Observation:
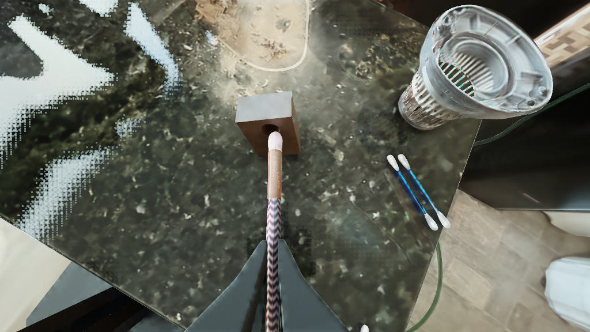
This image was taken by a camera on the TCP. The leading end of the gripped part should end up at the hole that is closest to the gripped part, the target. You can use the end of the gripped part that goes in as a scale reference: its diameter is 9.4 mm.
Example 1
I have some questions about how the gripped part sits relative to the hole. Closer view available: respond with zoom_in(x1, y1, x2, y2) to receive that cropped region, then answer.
zoom_in(210, 90, 310, 190)
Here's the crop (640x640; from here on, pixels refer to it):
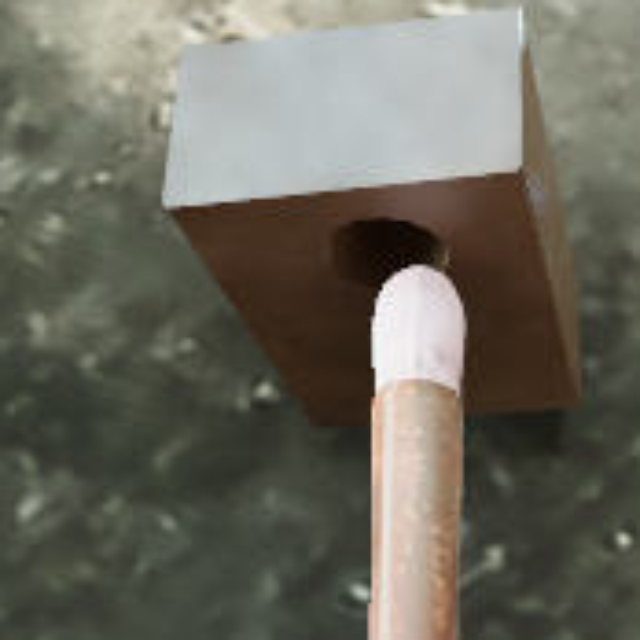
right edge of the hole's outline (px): (449, 259)
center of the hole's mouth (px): (386, 255)
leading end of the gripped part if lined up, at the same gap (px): (385, 280)
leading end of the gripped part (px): (420, 271)
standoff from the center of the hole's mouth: 3.2 mm
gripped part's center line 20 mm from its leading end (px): (417, 439)
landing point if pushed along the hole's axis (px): (421, 246)
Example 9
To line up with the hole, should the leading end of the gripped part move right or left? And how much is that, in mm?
3.7 mm left
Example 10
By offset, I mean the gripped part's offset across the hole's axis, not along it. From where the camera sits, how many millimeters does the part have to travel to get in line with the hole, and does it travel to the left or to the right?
3.7 mm, to the left
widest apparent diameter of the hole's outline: 125 px
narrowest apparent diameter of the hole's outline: 71 px
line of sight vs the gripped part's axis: 55 degrees
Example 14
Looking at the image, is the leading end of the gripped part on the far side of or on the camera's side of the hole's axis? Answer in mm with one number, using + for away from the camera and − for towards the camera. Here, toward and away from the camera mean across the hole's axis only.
-2.0
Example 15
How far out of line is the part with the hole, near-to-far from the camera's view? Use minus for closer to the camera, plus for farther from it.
-2.0 mm
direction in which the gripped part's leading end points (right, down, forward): [-0.03, -0.90, 0.43]
